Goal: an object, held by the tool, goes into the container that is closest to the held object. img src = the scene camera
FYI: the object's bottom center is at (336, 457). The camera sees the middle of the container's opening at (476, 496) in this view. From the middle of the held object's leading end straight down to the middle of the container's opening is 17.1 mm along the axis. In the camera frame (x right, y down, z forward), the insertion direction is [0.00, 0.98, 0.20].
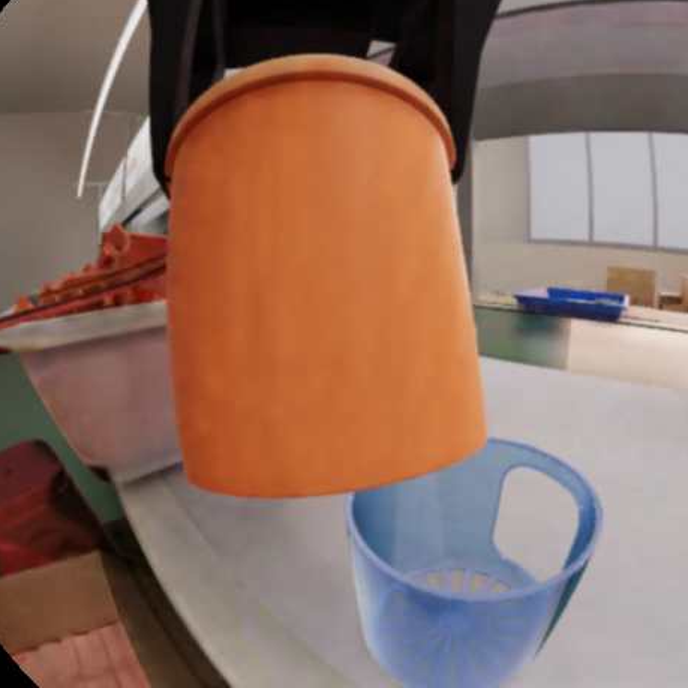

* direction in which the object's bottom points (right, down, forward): [0.14, 0.97, -0.18]
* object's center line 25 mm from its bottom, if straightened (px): (328, 306)
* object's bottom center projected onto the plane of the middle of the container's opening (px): (344, 530)
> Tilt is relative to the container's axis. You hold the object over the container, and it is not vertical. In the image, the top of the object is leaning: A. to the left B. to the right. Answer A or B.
A
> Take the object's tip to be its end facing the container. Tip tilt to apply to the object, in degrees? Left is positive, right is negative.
+10°
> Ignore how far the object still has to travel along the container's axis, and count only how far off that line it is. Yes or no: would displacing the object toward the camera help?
No
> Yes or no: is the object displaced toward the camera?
Yes
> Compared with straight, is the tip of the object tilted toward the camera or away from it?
The tip is tilted 21° toward the camera.
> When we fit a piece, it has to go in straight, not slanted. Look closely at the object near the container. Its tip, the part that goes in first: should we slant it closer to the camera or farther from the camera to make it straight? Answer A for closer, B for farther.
B
